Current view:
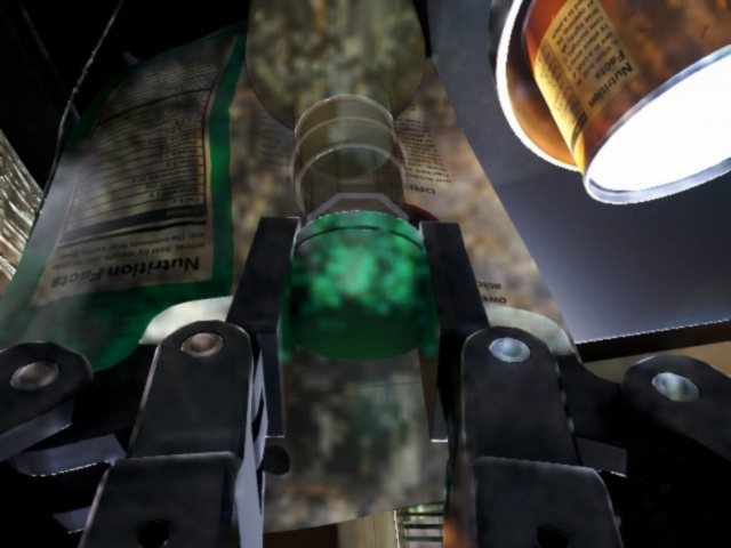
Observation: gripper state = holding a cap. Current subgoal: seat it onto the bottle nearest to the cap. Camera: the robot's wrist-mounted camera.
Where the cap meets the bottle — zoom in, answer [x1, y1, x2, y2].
[230, 120, 460, 350]
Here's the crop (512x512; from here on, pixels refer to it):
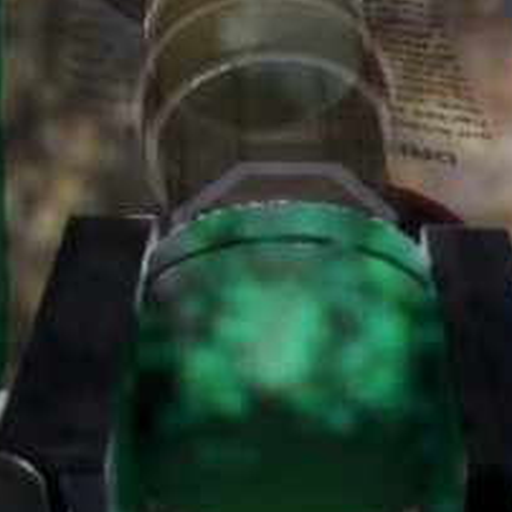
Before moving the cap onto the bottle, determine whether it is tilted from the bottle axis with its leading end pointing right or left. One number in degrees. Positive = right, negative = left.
6.5
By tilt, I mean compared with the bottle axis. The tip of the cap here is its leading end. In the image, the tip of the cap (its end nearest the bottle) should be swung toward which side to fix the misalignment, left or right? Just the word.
left
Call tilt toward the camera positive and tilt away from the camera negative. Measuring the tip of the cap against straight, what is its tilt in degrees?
+10.6°
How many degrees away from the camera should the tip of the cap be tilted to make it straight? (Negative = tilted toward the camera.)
10.6°
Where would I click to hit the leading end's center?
[288, 290]
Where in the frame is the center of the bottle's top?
[282, 248]
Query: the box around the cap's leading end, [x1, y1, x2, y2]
[140, 199, 436, 364]
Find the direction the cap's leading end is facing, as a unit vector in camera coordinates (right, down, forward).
[0.01, -0.85, 0.52]
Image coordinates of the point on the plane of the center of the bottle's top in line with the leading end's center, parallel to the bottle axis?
[283, 249]
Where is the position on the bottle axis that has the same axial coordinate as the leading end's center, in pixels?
[286, 290]
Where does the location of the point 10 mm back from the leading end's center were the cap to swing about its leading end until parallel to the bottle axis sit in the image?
[299, 379]
